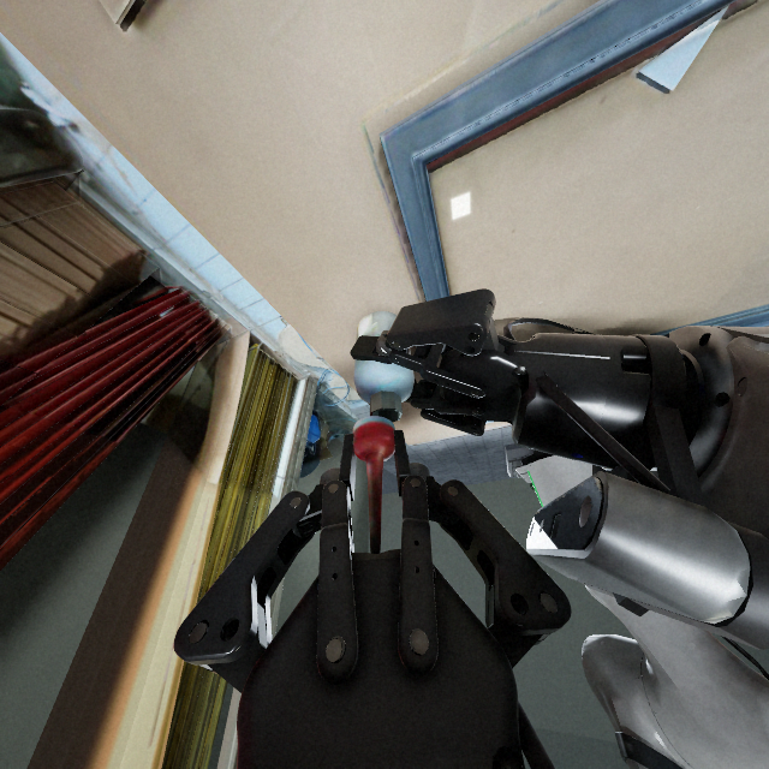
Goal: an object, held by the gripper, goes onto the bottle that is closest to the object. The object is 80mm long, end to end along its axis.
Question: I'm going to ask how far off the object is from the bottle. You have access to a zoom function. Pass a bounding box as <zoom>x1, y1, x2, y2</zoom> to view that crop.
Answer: <zoom>270, 330, 480, 540</zoom>
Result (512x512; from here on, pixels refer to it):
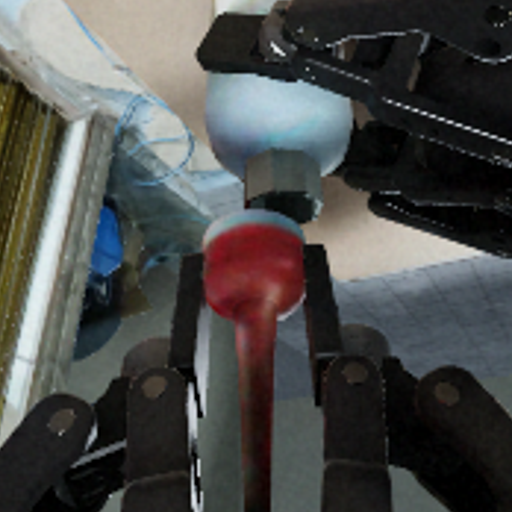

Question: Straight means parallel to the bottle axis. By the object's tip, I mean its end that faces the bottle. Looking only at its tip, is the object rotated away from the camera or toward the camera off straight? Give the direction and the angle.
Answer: Away from the camera, 14°

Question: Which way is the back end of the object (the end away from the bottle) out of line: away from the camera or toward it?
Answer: Toward it

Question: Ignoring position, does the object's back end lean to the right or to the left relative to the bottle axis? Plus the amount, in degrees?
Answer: right, 1°

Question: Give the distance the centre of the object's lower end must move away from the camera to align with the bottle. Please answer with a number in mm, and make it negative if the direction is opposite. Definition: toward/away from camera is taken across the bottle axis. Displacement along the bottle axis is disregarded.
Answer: -0.2

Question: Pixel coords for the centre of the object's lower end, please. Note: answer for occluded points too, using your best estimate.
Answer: (254, 243)

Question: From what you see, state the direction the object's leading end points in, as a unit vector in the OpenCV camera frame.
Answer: [-0.05, -0.64, 0.77]

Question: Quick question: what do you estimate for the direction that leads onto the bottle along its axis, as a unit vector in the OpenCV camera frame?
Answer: [-0.03, -0.80, 0.60]

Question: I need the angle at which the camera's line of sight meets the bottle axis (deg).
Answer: 61°

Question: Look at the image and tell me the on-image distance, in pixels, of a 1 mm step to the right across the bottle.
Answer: 3.2

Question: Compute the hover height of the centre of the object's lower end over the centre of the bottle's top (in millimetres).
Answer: 10.8 mm

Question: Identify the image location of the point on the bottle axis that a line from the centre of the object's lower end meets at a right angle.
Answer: (283, 242)

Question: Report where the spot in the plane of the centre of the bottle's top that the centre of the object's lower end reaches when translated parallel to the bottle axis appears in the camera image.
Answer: (254, 211)

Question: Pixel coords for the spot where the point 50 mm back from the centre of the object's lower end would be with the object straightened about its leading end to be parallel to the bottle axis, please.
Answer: (255, 427)

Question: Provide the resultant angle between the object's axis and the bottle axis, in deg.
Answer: 14°
